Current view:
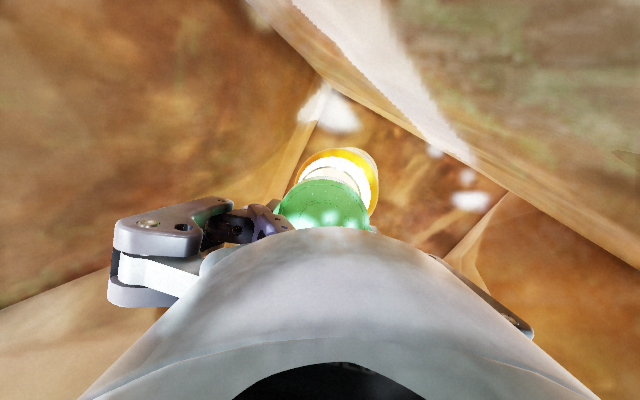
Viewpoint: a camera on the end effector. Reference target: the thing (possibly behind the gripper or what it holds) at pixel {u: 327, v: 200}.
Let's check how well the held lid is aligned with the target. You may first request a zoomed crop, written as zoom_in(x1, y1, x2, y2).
zoom_in(220, 110, 390, 280)
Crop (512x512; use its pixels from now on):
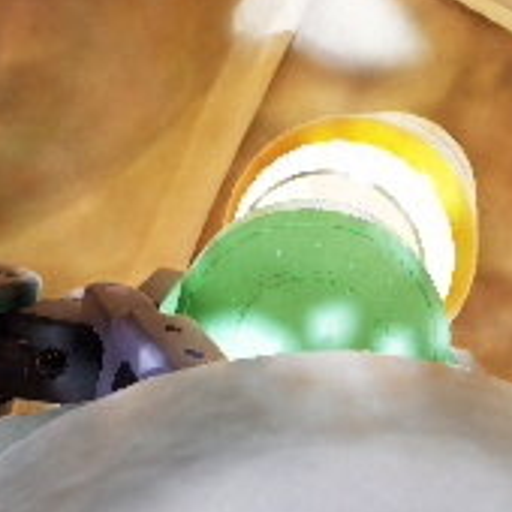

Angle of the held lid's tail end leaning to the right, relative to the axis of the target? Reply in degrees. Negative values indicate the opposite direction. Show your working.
Leading end at (308, 326)
10 mm back along its center line: (308, 338)
If it were straight, that would be at (299, 337)
The difference has a component of 8.8 px to the right
At about 3.79 px/mm, that's 8.8 / 3.79 = 2.3 mm
Its tail end leans asin(2.3 / 10) = 13° that way, so its leading end points to the left
So: 13

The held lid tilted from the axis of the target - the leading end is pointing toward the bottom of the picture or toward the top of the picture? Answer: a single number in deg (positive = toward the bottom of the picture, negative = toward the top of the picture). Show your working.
Leading end at (308, 326)
10 mm back along its center line: (308, 338)
If it were straight, that would be at (299, 337)
The difference has a component of 0.6 px toward the bottom of the picture
At about 3.71 px/mm, that's 0.6 / 3.71 = 0.2 mm
Its tail end leans asin(0.2 / 10) = 1° that way, so its leading end points toward the top of the picture
So: -1

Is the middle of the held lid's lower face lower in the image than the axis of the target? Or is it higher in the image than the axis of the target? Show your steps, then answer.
Leading end at (308, 326), target at (324, 271)
Gap along the axis ≈ 21.9 mm
Pushed straight on, it lands at (325, 305)
Its miss has a component of 34.0 px toward the bottom of the picture
Scale that way ≈ 3.23 px/mm
Offset = 34.0 / 3.23 = 10.5 mm
So: lower

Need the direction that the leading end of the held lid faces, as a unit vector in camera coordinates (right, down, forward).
[0.01, -0.24, 0.97]

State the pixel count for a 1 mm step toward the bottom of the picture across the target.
3.3

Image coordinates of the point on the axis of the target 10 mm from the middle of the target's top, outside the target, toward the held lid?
(317, 278)

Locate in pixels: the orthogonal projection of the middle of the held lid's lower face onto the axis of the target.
(307, 288)
